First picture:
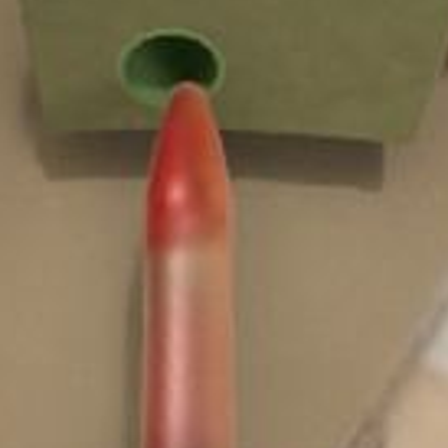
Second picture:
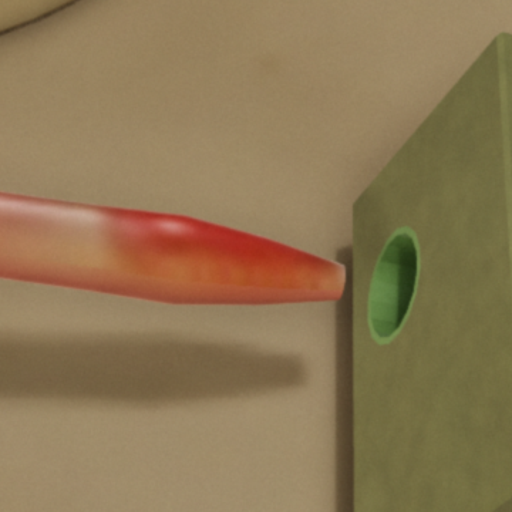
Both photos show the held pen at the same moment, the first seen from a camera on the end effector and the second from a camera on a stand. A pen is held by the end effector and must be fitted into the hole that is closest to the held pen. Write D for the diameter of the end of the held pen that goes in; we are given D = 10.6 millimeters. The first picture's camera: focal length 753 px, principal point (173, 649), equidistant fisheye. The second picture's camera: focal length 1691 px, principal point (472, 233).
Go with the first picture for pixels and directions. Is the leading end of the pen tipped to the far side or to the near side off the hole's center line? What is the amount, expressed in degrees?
8 degrees to the near side
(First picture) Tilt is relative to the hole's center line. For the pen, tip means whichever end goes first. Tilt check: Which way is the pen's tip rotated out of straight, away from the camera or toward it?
The tip is rotated 8° toward the camera.
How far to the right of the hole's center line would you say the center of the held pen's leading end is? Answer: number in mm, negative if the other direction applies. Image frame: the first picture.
+2.4
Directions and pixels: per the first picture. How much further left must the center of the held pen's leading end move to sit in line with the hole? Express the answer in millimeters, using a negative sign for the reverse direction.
+2.4
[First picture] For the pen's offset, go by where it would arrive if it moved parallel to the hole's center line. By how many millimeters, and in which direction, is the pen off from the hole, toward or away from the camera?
1.8 mm toward the camera
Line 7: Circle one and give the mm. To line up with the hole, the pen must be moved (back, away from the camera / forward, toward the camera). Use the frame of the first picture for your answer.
Back, away from the camera, 1.8 mm
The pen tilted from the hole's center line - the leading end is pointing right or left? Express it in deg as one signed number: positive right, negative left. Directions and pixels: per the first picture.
0
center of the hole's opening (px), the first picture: (170, 70)
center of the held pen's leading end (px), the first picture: (188, 92)
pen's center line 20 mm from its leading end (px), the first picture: (188, 206)
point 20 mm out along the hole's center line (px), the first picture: (169, 158)
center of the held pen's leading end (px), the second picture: (340, 282)
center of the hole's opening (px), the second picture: (393, 285)
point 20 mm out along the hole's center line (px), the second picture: (242, 251)
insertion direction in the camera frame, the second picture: [0.88, 0.21, 0.42]
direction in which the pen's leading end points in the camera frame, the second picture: [0.94, 0.14, 0.31]
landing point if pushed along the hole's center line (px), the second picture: (399, 295)
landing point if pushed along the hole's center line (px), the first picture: (188, 60)
